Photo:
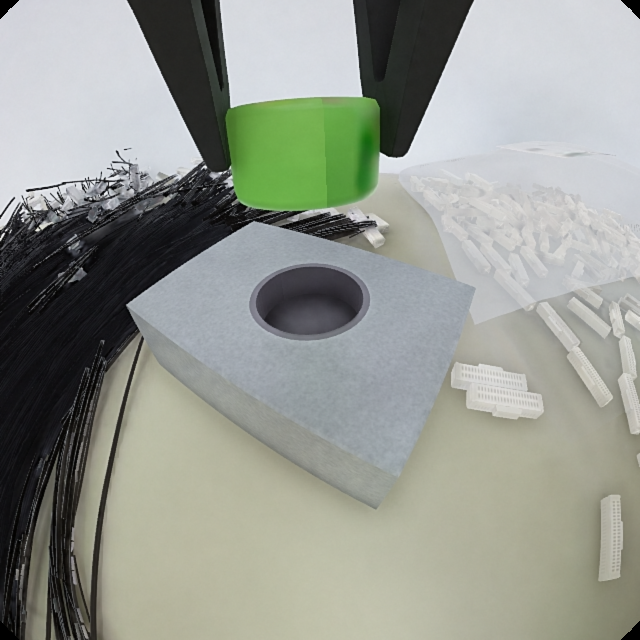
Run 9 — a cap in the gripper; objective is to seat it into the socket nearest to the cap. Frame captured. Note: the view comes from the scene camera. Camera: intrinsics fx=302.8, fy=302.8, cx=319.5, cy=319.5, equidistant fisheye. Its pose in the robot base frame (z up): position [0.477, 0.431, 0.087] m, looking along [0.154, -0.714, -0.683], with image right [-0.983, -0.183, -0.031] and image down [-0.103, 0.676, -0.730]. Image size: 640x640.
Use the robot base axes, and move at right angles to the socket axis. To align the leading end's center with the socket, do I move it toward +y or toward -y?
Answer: -y

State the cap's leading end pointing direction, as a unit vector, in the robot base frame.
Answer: [-0.02, 0.03, -1.00]

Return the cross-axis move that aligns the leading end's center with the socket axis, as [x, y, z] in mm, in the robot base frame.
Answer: [2.5, -5.6, 0.0]

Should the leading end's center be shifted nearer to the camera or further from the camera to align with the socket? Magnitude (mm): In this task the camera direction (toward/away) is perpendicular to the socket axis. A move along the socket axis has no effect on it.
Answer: further, 6 mm

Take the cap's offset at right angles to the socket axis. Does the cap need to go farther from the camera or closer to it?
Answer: Farther from the camera, by 6 mm.

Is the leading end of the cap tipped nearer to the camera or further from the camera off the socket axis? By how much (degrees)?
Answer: nearer, 2°

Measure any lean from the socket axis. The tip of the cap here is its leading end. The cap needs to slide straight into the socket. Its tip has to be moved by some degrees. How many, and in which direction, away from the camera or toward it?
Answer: 2 degrees, away from the camera.

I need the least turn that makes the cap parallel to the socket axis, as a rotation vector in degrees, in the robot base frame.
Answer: [-2, -1, 0]

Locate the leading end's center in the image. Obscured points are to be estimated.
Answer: (306, 186)

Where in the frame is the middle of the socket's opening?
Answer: (309, 296)

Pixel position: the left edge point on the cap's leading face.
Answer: (237, 193)

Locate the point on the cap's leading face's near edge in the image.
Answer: (308, 210)

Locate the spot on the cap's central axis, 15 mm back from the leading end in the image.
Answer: (302, 117)

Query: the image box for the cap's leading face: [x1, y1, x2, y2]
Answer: [236, 170, 378, 211]

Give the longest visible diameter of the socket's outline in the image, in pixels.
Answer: 108 px

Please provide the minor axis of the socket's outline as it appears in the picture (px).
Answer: 68 px

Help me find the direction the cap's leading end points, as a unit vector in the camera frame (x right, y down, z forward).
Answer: [0.04, 0.75, 0.66]

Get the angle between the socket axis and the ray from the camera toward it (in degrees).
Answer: 52°

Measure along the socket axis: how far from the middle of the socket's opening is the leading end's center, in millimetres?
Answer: 35 mm

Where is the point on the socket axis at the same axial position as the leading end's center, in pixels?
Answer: (301, 179)

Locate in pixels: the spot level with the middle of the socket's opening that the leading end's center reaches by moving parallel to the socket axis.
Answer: (313, 309)
